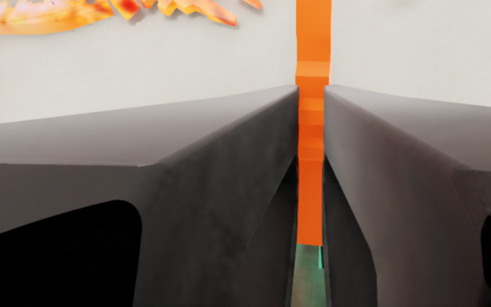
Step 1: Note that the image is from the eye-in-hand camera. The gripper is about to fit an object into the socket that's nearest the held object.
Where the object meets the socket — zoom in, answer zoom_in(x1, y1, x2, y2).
zoom_in(190, 57, 440, 307)
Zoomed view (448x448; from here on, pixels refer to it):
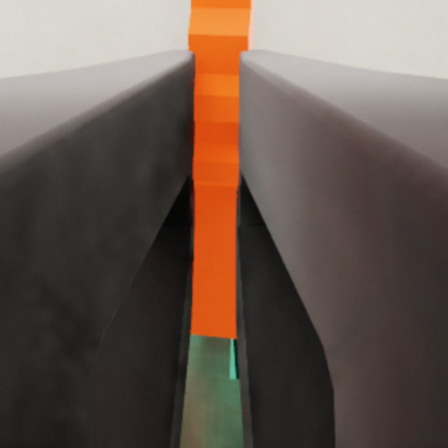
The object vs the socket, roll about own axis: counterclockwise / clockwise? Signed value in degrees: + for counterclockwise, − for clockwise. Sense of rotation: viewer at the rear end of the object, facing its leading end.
-6
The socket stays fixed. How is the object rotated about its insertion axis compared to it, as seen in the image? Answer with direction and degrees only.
clockwise 6 degrees
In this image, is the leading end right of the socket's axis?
No
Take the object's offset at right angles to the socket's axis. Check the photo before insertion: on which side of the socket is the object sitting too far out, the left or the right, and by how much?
The left, 6 mm
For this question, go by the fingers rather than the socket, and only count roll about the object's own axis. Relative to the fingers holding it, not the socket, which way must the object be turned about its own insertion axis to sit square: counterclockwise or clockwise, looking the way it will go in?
Counterclockwise
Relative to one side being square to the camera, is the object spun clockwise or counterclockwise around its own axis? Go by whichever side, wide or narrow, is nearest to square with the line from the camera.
Clockwise
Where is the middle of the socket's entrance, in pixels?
[270, 344]
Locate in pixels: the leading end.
[216, 331]
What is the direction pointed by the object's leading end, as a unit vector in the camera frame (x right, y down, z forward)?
[0.04, 0.90, 0.43]
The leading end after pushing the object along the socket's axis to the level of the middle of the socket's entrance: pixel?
[217, 346]
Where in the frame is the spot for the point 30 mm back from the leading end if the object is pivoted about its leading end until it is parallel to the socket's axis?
[195, 61]
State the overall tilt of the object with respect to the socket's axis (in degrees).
4°
